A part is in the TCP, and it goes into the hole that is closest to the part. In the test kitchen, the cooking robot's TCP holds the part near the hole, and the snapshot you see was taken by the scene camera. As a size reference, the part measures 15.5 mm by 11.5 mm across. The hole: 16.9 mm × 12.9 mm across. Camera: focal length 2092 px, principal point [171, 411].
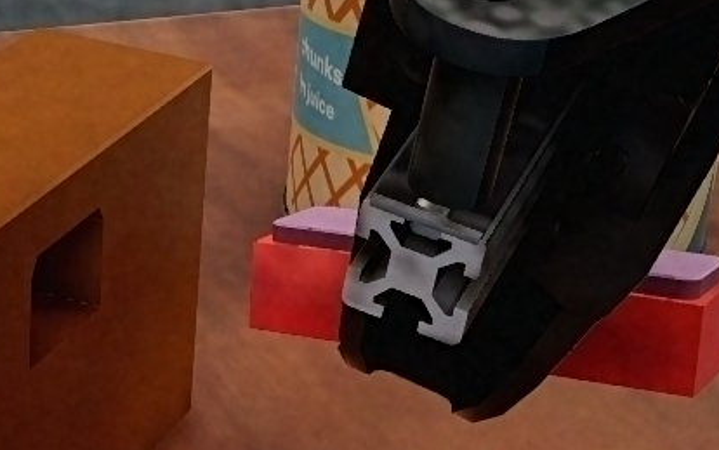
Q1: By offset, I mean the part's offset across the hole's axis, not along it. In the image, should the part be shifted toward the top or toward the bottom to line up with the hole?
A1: Toward the bottom
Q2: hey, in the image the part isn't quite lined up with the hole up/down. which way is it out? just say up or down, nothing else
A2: up
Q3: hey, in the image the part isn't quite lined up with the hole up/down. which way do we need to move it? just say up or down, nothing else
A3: down
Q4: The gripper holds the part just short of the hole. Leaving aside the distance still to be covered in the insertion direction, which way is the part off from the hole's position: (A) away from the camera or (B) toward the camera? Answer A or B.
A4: A
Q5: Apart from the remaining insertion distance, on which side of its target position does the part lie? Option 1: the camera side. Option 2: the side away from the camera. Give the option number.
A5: 2
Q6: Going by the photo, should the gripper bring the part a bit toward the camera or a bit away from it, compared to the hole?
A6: A bit toward the camera, 10 mm.
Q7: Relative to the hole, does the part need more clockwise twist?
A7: No.
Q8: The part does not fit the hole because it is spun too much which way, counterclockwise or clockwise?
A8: clockwise
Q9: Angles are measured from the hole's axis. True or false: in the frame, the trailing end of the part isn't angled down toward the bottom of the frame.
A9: True
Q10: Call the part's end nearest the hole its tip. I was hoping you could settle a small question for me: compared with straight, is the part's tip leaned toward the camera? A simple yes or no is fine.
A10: No
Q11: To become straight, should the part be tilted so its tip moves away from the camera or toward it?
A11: It should be tilted so its tip moves toward the camera.
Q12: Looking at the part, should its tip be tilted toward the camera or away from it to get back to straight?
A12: toward
